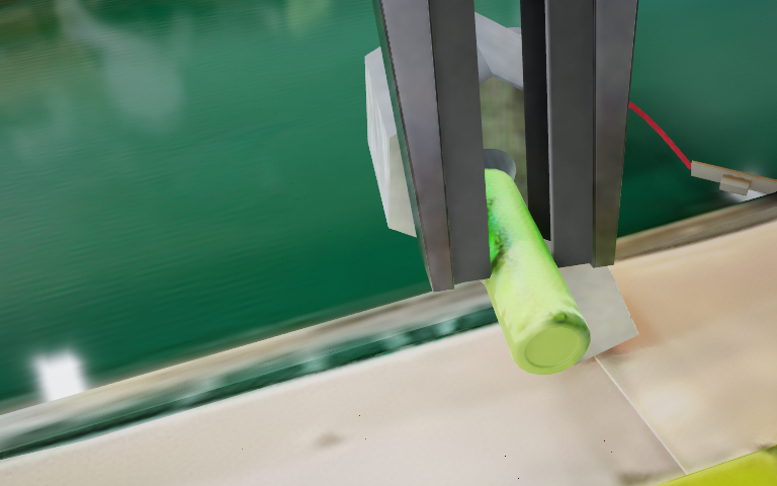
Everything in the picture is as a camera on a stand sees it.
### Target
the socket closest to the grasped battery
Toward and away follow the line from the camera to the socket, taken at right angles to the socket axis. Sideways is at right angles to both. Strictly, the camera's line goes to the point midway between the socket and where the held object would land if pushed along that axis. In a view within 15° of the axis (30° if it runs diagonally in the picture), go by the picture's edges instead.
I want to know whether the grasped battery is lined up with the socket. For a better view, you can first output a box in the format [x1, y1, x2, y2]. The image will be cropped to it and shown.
[370, 100, 630, 360]
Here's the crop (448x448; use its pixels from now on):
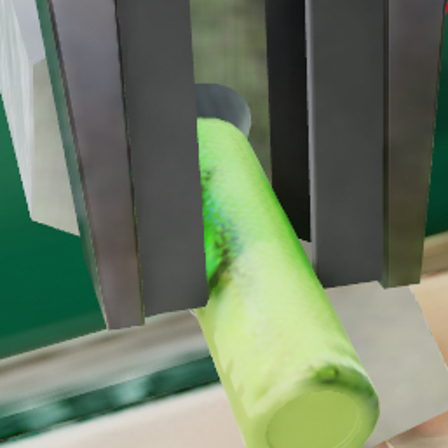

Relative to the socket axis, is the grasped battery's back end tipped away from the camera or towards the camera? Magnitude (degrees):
4 degrees towards

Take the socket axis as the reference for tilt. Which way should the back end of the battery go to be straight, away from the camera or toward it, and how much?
Away from the camera, 4 degrees.

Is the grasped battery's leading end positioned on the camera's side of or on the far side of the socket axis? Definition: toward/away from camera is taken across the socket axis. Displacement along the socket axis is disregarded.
Far side

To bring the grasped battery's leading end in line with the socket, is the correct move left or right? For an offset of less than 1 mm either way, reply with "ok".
Right

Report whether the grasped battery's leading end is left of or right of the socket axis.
Left
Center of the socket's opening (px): (196, 130)
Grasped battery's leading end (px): (197, 161)
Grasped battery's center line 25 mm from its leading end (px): (245, 271)
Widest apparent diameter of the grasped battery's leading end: 108 px
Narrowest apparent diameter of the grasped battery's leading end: 87 px
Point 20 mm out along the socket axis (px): (236, 223)
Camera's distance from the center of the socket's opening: 17.5 cm
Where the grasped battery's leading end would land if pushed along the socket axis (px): (194, 154)
